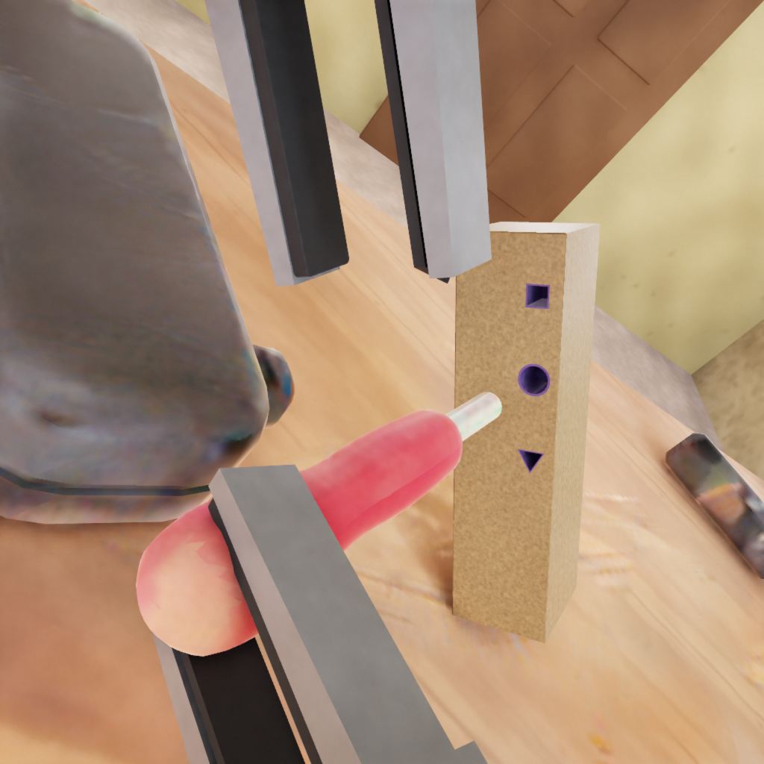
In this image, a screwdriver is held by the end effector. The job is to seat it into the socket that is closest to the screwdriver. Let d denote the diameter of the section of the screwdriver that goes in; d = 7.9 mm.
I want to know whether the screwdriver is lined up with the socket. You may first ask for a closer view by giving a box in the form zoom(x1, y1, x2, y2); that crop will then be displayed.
zoom(450, 320, 600, 470)
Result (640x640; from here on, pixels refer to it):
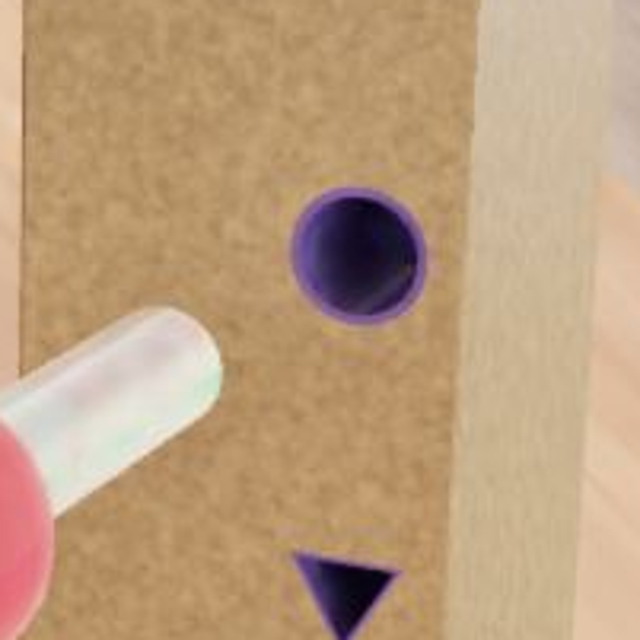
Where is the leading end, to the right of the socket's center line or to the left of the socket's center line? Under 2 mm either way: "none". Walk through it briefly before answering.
Leading end at x=165, y=365, socket at x=358, y=256
Gap along the axis ≈ 34.7 mm
Pushed straight in, it lands at x=345, y=230
Its miss has a component of 14.4 px to the left
Scale that way ≈ 13.49 px/mm
Offset = 14.4 / 13.49 = 1.1 mm
=> none
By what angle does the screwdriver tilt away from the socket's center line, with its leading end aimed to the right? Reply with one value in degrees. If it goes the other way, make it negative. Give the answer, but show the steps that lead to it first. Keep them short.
Leading end at x=165, y=365
10 mm back along its center line: x=99, y=406
If it were straight, that would be at x=103, y=411
The difference has a component of 4.0 px to the left
At about 15.6 px/mm, that's 4.0 / 15.6 = 0.3 mm
Its back end leans asin(0.3 / 10) = 2° that way, so its leading end points to the right
=> 2
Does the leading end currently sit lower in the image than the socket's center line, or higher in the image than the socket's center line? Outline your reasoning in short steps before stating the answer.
Leading end at x=165, y=365, socket at x=358, y=256
Gap along the axis ≈ 34.7 mm
Pushed straight in, it lands at x=345, y=230
Its miss has a component of 23.8 px toward the top of the picture
Scale that way ≈ 13.26 px/mm
Offset = 23.8 / 13.26 = 1.8 mm
=> higher
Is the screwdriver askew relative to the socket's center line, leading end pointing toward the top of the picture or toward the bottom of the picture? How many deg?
2° down
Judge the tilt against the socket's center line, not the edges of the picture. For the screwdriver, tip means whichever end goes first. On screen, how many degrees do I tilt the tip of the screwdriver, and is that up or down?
2°, up
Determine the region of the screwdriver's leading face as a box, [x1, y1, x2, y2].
[109, 304, 223, 424]
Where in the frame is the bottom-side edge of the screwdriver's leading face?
x=162, y=423
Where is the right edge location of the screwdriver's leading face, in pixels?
x=223, y=375
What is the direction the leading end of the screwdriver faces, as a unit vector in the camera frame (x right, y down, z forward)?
[0.52, -0.22, 0.83]
